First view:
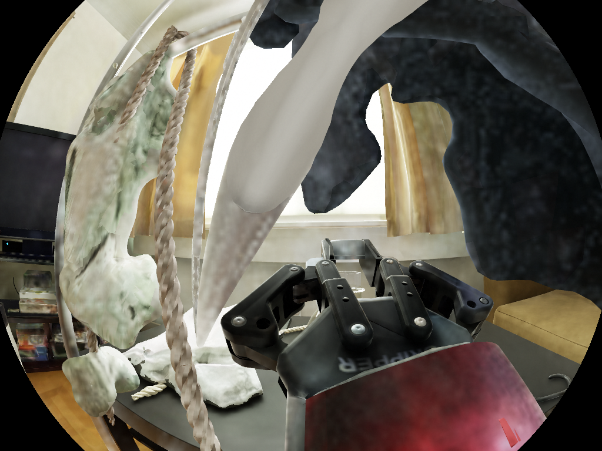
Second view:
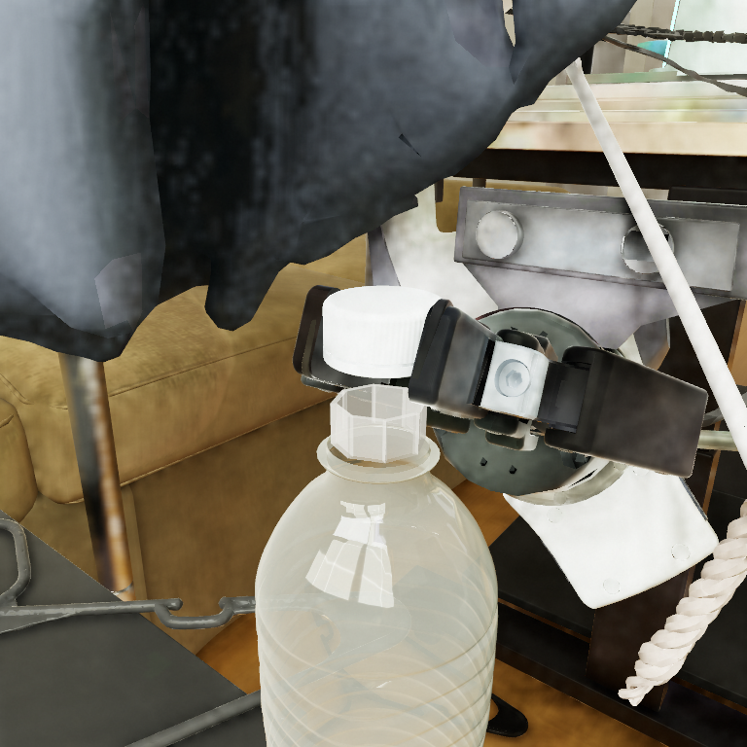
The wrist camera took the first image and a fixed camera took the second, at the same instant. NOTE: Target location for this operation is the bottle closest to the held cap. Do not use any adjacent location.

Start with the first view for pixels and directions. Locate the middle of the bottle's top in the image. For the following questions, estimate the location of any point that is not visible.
(346, 272)
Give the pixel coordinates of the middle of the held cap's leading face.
(346, 259)
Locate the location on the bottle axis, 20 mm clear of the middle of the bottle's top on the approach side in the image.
(346, 247)
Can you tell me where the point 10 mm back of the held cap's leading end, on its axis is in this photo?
(346, 246)
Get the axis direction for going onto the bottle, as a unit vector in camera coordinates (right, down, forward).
[-0.01, 0.99, -0.11]
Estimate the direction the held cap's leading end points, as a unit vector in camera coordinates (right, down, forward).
[0.00, 0.99, -0.13]
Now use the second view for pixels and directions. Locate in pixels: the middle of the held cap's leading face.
(384, 356)
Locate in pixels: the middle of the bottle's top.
(379, 401)
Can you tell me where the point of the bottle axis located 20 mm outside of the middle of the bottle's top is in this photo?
(380, 320)
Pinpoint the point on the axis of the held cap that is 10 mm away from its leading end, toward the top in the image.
(384, 315)
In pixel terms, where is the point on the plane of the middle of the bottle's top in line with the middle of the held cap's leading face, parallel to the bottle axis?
(383, 398)
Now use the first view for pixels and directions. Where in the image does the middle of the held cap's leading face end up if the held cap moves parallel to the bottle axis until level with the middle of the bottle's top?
(346, 272)
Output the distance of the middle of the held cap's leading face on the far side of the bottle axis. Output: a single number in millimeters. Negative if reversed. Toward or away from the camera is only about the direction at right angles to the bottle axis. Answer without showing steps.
-2.0
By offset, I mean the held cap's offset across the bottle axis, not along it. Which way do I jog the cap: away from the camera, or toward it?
away
